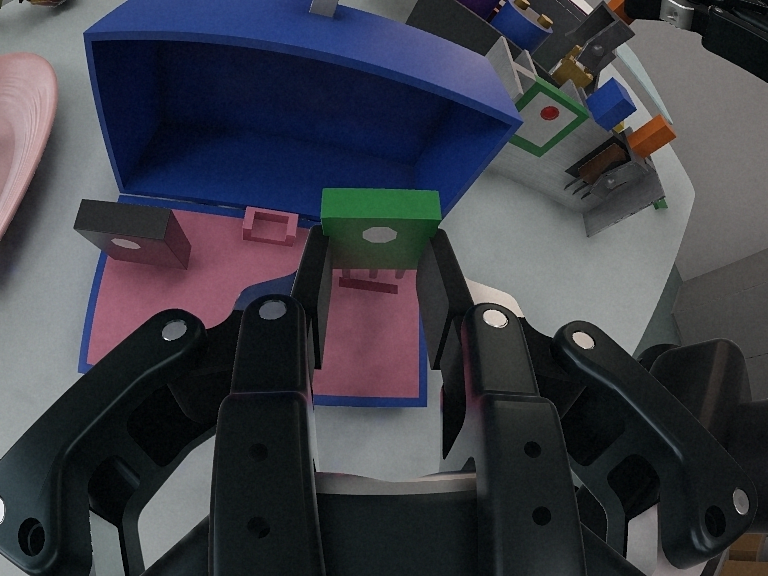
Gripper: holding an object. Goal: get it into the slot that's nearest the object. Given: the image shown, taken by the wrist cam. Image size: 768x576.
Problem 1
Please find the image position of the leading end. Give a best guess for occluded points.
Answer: (372, 277)

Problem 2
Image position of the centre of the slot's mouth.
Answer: (369, 285)

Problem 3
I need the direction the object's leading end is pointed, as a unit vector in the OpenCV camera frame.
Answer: [-0.07, 0.32, 0.94]

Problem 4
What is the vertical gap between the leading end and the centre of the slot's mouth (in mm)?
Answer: 3.5

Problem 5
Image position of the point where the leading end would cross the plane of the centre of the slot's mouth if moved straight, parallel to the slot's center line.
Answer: (369, 280)

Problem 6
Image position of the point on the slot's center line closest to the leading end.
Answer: (372, 283)

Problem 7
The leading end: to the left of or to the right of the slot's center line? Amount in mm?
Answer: 0.1 mm right

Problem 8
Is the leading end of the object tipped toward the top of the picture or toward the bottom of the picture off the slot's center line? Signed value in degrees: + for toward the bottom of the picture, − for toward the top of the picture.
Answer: 1.1

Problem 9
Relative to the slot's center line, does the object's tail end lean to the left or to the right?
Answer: Left

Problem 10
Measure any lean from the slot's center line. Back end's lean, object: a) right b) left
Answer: b

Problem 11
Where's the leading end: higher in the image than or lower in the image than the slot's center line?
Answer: Higher

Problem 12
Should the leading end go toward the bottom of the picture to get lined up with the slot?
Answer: Yes

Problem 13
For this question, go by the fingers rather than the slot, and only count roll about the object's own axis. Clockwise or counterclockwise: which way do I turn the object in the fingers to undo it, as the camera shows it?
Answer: clockwise

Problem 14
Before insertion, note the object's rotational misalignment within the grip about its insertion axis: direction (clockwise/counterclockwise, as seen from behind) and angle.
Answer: Counterclockwise, 1.9°
